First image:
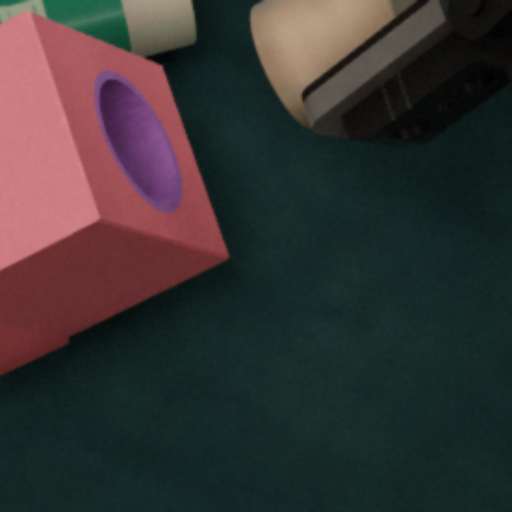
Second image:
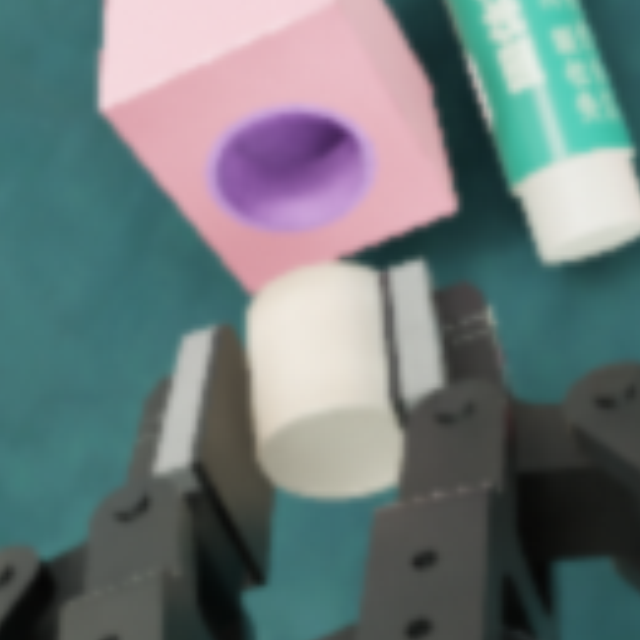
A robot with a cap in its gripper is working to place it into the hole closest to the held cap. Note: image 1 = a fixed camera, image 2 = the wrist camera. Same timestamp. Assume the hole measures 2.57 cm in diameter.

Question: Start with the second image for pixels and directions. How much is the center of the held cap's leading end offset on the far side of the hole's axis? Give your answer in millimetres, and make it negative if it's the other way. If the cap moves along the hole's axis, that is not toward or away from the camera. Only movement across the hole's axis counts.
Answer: 3.6

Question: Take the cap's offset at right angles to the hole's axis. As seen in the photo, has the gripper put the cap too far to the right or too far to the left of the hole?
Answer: It has put it too far to the right.

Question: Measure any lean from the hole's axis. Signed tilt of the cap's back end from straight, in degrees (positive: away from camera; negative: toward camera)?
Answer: +2°
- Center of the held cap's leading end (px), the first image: (284, 67)
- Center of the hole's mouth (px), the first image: (138, 141)
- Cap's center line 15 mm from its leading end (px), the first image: (356, 32)
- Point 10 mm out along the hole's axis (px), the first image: (183, 118)
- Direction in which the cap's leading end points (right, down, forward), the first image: [-0.83, 0.39, 0.40]
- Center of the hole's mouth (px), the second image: (291, 171)
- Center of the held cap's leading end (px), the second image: (327, 316)
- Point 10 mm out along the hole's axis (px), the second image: (295, 211)
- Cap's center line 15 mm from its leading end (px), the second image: (337, 394)
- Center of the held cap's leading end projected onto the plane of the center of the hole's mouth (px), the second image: (311, 184)
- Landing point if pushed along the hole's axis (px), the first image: (147, 137)
